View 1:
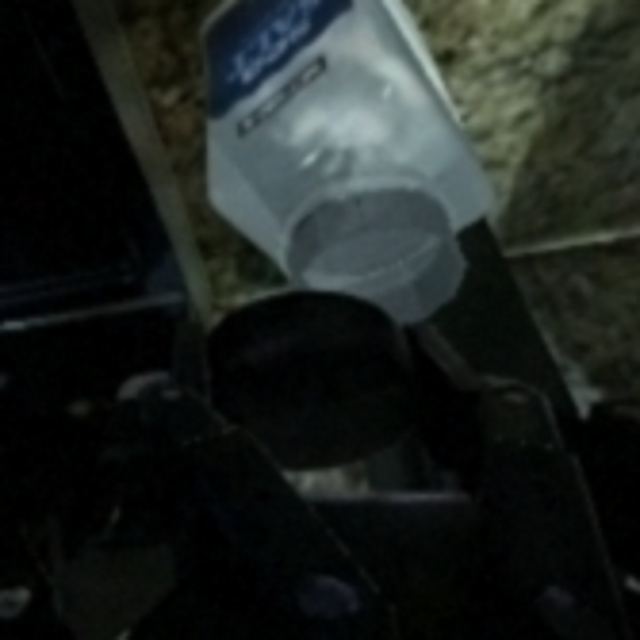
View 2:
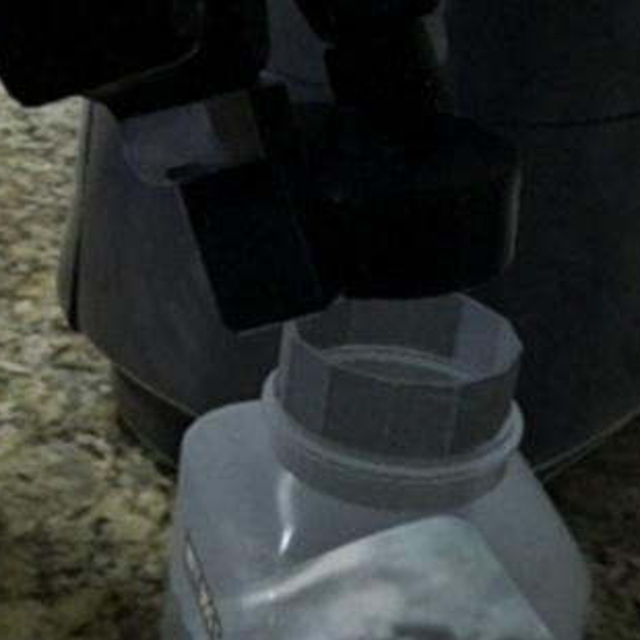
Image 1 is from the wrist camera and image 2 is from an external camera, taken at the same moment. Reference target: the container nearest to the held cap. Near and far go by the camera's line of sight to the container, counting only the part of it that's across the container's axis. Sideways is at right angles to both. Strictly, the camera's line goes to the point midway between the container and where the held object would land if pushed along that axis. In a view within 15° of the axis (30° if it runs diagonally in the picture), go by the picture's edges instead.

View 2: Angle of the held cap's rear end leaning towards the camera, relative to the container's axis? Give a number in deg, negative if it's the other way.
0
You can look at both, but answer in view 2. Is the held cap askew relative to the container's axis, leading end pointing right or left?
right
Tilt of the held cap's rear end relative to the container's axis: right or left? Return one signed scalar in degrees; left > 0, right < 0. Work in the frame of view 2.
4
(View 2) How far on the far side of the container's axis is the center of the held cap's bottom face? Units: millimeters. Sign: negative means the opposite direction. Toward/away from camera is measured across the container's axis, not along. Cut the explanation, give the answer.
-24.3
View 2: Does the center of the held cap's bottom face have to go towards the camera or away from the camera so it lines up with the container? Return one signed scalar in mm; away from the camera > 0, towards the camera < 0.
24.3
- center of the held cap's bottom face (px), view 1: (299, 360)
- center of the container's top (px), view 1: (376, 285)
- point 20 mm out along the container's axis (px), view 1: (391, 339)
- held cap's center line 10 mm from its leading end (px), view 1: (303, 390)
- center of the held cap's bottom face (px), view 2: (362, 241)
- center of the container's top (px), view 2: (404, 327)
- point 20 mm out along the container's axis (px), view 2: (419, 239)
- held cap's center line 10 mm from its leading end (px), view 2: (366, 189)
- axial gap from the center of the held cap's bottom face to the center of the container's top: 27.5 mm
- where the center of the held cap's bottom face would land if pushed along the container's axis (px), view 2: (343, 374)
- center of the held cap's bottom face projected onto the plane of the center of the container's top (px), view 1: (287, 285)
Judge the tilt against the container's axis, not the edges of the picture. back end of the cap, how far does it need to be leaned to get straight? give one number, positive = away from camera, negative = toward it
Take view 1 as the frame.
+4°
